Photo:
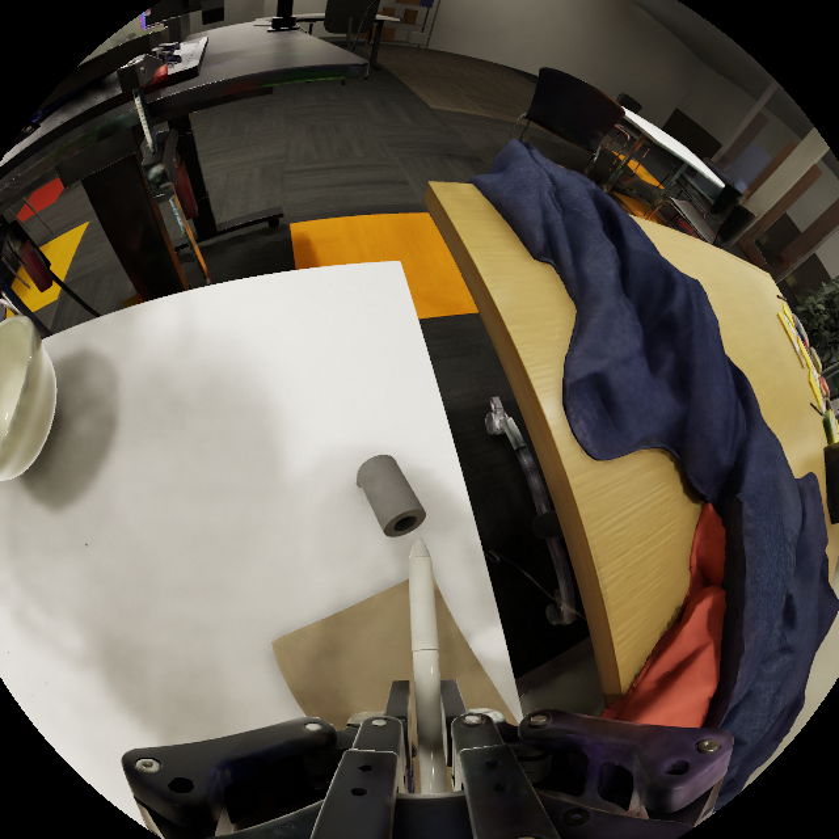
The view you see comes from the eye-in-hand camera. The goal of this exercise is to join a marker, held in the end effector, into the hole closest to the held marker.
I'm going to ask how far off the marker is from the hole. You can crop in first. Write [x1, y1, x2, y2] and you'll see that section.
[350, 480, 490, 620]
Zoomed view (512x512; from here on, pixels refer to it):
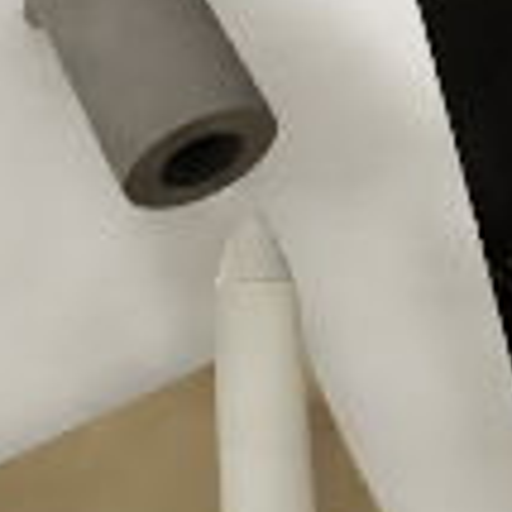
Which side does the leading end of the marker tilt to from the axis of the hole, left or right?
Right
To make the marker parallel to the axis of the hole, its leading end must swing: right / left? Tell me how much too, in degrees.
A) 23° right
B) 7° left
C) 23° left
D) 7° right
C
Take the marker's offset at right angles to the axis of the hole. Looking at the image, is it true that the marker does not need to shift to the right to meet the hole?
Yes
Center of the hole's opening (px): [202, 160]
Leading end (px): [251, 214]
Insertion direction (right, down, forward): [-0.44, -0.62, 0.65]
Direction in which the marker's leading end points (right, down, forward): [-0.05, -0.71, 0.71]
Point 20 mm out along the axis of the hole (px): [271, 287]
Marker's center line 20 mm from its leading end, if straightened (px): [325, 345]
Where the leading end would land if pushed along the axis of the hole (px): [218, 155]
